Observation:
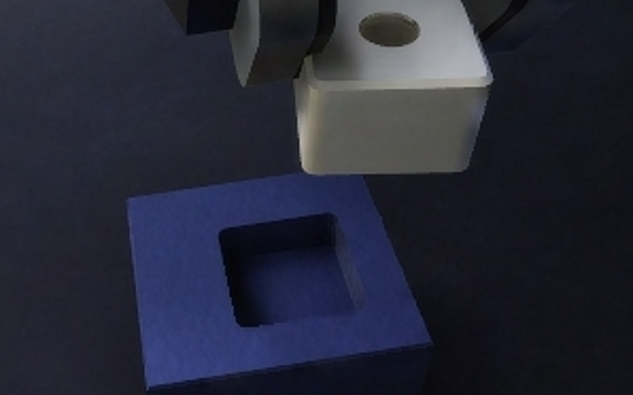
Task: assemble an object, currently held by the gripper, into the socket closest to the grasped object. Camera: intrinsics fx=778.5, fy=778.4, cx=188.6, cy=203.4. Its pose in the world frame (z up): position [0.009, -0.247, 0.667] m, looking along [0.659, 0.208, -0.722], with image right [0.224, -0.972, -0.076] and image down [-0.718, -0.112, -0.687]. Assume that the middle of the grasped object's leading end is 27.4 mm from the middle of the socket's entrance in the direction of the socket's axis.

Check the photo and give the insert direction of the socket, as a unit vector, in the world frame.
[0.00, 0.00, -1.00]

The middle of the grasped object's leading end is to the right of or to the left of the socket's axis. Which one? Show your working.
Leading end at [374, 122], socket at [289, 266]
Gap along the axis ≈ 27.4 mm
Pushed straight in, it lands at [354, 279]
Its miss has a component of 66.3 px to the right
Scale that way ≈ 7.55 px/mm
Offset = 66.3 / 7.55 = 8.8 mm
Answer: Right

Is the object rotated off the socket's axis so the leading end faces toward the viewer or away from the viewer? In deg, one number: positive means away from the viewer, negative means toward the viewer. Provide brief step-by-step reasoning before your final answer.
Leading end at [374, 122]
10 mm back along its center line: [386, 46]
If it were straight, that would be at [384, 45]
The difference has a component of 1.0 px toward the viewer
At about 5.97 px/mm, that's 1.0 / 5.97 = 0.2 mm
Its tail end leans asin(0.2 / 10) = 1° that way, so its leading end points away from the viewer
Answer: 1

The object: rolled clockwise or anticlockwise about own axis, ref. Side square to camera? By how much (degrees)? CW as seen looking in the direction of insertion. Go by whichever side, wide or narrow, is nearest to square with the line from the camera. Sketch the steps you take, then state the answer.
Across its leading end, its midline runs from [297, 124] to [453, 120]
Square to the camera, that would run from [298, 112] to [454, 132]
So it's rolled about 13° anticlockwise
Answer: 13° anticlockwise

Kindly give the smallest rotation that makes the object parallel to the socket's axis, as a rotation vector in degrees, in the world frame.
[-1, 1, 0]

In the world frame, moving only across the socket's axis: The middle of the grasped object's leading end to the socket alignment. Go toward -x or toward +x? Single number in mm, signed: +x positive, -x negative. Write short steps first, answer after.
Move to the right ≈ -8.8 mm, along [0.05, -1.00, 0.00]
Move away from the viewer ≈ 1.2 mm, along [1.00, 0.05, 0.00]
x: -8.8 × 0.05 + 1.2 × 1.0 = 0.8 mm
Answer: 0.8

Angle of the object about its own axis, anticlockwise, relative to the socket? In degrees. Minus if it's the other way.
-9

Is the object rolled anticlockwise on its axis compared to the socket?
No

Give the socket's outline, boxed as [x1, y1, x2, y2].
[216, 211, 370, 329]

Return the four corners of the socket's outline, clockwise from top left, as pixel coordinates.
[216, 229], [335, 211], [370, 308], [237, 329]

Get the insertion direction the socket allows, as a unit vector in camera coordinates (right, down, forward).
[0.08, 0.69, 0.72]

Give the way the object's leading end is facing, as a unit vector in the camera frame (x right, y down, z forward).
[0.06, 0.67, 0.74]

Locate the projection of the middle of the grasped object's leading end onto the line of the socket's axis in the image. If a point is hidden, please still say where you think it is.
[293, 111]
